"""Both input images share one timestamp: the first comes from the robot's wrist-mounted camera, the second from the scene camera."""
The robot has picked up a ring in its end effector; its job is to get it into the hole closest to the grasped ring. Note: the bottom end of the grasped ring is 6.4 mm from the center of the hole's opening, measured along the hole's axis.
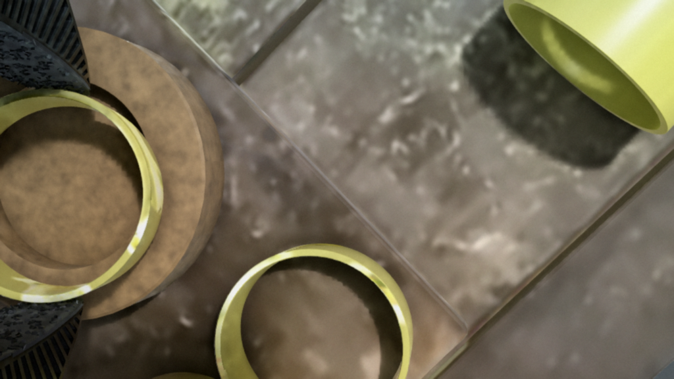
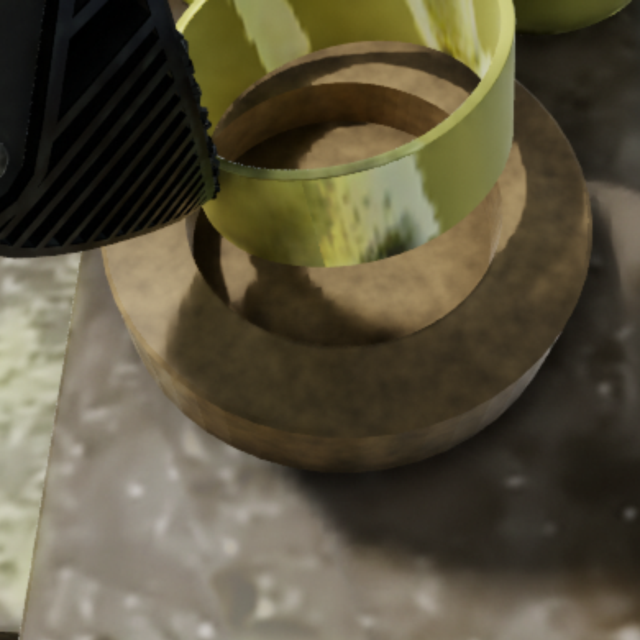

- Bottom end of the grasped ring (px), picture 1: [67, 195]
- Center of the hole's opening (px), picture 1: [62, 174]
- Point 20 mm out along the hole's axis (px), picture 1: [22, 175]
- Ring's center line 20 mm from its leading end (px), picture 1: [44, 195]
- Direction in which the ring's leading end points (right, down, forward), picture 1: [-0.07, 0.02, 1.00]
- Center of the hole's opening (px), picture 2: [342, 205]
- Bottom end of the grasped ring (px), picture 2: [348, 144]
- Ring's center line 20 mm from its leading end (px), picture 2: [328, 42]
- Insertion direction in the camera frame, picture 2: [0.05, 0.38, 0.92]
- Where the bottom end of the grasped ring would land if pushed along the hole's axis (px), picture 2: [346, 168]
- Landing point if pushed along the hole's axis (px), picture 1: [78, 195]

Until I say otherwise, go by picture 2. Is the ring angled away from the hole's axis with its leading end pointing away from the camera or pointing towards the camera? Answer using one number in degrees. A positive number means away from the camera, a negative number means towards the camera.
-7

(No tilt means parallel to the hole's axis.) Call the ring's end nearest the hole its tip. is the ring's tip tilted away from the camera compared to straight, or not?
no

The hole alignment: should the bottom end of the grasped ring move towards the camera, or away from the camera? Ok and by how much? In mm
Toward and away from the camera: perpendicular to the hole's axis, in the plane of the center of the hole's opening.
Towards, 7.4 mm

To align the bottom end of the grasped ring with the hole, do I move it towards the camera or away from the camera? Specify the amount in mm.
Towards, 7.4 mm

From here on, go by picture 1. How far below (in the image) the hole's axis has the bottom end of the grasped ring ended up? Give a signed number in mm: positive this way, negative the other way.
+5.9

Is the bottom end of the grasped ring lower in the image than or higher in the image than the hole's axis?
Lower
